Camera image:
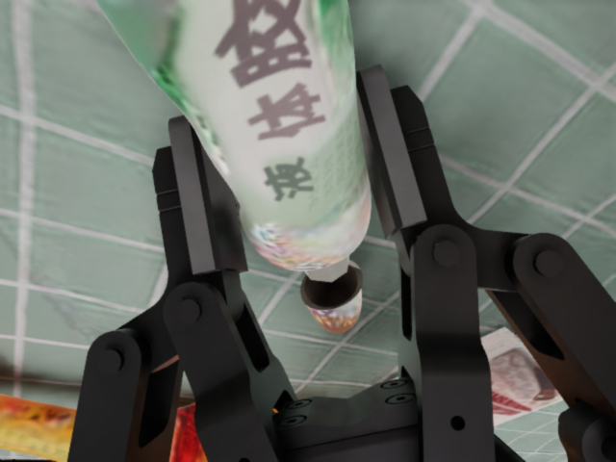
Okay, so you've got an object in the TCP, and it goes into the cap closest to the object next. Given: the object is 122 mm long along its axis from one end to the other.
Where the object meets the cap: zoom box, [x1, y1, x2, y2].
[190, 90, 460, 360]
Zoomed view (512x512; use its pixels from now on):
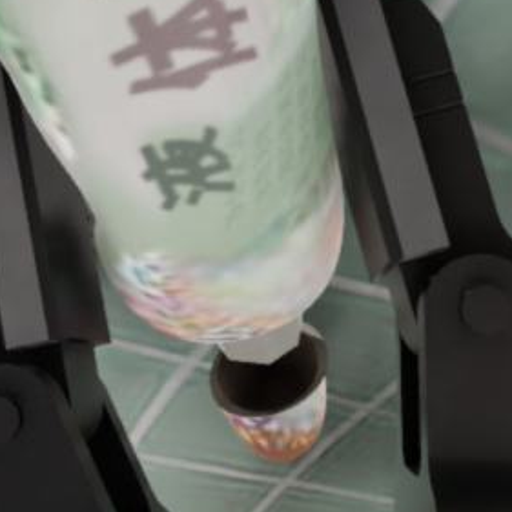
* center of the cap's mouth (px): (267, 366)
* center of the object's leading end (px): (259, 318)
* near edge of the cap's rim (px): (282, 407)
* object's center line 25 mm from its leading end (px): (229, 236)
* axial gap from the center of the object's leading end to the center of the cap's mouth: 10.6 mm
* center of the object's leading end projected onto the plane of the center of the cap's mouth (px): (272, 353)
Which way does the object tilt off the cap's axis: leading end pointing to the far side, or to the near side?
far side
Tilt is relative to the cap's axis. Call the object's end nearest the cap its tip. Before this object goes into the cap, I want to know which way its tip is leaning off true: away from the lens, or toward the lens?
Away from the lens
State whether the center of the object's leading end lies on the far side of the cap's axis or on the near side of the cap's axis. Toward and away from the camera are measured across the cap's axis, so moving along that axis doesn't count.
far side
